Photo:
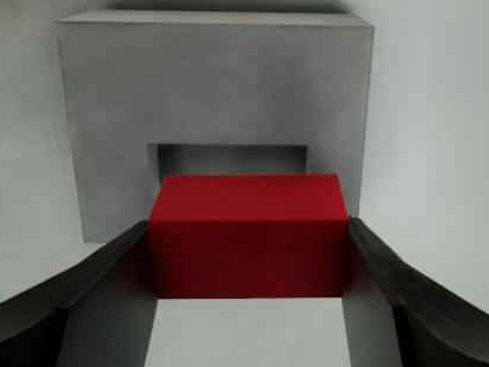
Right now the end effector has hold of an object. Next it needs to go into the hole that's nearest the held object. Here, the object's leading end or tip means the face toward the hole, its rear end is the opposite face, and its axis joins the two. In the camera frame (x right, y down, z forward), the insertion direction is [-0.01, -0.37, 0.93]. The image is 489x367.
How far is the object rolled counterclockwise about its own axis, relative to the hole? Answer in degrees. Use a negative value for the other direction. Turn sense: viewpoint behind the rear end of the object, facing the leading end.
+1
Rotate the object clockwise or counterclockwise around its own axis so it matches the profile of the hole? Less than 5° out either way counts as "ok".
ok
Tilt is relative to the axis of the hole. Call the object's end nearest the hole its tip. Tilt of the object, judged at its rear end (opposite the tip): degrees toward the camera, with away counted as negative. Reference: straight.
-5°
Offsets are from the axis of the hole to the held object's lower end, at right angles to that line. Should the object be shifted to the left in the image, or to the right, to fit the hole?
It should be shifted to the left.
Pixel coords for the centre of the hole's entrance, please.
(229, 183)
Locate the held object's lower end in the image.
(252, 210)
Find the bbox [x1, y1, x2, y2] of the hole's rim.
[146, 143, 310, 222]
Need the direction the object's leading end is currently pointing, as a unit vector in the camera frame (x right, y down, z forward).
[-0.01, -0.45, 0.90]
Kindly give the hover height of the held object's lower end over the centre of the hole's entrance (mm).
19.4
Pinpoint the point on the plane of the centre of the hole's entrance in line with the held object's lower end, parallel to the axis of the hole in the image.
(254, 185)
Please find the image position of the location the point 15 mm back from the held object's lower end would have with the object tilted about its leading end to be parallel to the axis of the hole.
(250, 234)
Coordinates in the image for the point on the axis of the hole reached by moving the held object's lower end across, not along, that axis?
(224, 209)
